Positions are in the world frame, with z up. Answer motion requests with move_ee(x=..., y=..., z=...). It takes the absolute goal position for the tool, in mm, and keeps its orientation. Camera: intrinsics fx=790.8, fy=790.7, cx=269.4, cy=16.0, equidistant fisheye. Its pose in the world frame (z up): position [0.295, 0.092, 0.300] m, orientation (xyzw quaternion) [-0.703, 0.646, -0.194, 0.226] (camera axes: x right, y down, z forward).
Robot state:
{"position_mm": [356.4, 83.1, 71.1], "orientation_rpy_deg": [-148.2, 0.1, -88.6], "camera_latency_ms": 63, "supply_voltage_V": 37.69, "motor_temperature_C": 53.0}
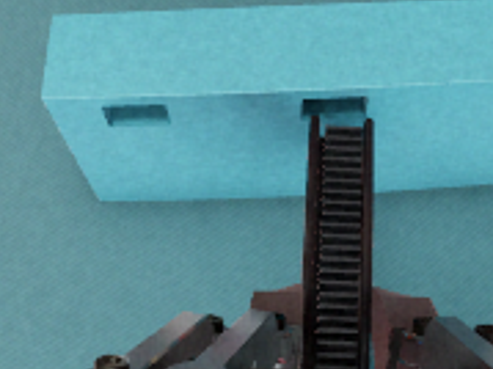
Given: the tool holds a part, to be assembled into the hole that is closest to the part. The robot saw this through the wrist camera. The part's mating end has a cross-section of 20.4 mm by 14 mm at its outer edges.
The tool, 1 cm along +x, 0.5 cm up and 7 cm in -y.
move_ee(x=366.4, y=13.1, z=76.1)
